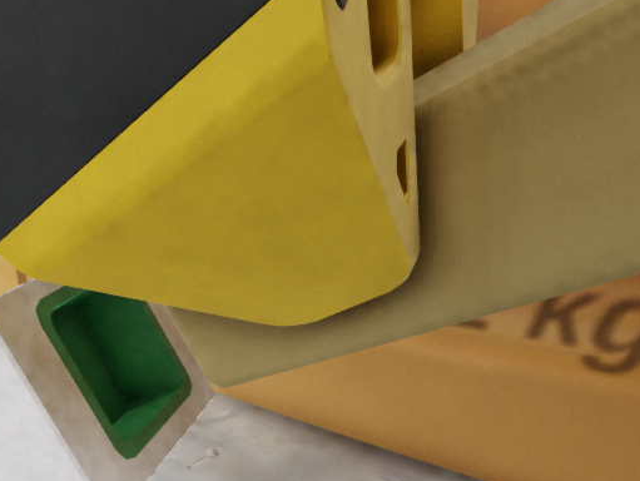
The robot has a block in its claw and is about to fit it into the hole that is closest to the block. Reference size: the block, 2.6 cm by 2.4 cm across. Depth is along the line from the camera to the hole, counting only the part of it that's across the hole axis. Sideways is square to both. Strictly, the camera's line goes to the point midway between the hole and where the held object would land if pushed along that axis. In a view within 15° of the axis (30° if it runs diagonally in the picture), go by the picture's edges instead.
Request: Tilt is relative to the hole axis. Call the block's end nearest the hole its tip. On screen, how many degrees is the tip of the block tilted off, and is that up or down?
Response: 5°, up
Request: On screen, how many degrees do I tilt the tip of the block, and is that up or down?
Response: 5°, down
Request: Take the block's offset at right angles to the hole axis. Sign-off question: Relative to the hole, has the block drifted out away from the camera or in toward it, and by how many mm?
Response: In toward the camera, 0.6 mm
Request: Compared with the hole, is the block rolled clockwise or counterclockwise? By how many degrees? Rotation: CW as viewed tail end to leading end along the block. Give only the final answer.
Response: counterclockwise, 7°
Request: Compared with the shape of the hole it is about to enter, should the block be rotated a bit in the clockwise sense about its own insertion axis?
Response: Yes
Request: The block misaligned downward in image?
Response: No
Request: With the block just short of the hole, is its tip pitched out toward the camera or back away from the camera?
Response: Back away from the camera
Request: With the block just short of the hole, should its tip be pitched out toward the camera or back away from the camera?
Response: Out toward the camera
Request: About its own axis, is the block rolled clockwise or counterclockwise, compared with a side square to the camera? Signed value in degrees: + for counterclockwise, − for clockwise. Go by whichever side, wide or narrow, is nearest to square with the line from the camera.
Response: +15
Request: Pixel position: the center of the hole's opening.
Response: (122, 351)
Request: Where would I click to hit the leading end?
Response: (203, 294)
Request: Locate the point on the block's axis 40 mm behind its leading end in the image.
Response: (510, 164)
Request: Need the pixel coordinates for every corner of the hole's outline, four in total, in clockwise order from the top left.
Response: (44, 313), (120, 268), (186, 382), (125, 448)
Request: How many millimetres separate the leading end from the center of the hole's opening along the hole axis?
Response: 18.6 mm
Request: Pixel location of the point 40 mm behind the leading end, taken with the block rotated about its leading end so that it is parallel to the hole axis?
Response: (503, 135)
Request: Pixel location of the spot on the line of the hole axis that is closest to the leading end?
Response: (211, 306)
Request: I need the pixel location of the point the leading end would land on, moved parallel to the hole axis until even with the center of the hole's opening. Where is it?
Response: (115, 341)
